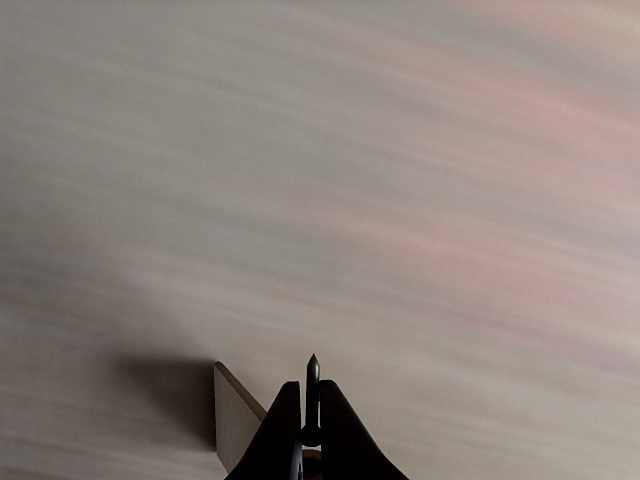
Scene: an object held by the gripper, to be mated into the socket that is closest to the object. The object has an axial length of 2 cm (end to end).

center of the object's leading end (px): [311, 438]
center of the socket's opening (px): [308, 467]
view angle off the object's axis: 55 deg
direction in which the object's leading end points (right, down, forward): [-0.03, 0.97, 0.23]
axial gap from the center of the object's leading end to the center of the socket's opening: 9 mm
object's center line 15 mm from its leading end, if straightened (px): [312, 375]
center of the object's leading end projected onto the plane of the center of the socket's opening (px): [310, 473]
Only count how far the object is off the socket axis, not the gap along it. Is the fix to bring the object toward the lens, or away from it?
Away from the lens, 2 mm.
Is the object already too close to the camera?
Yes
